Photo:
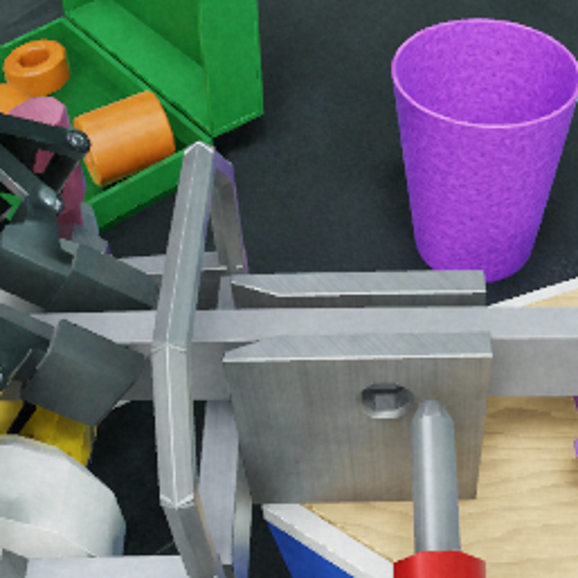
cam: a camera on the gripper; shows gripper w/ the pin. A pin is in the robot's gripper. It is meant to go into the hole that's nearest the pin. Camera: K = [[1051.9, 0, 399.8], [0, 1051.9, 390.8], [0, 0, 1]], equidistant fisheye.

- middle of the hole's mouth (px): x=385, y=400
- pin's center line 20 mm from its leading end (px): x=435, y=499
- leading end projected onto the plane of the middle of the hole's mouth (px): x=430, y=391
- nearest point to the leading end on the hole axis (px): x=385, y=413
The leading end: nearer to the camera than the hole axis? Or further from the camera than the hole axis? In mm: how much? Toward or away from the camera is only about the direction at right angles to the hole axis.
nearer, 2 mm
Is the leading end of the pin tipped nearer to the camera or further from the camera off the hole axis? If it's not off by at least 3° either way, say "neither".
nearer
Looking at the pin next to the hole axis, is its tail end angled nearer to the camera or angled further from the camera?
further
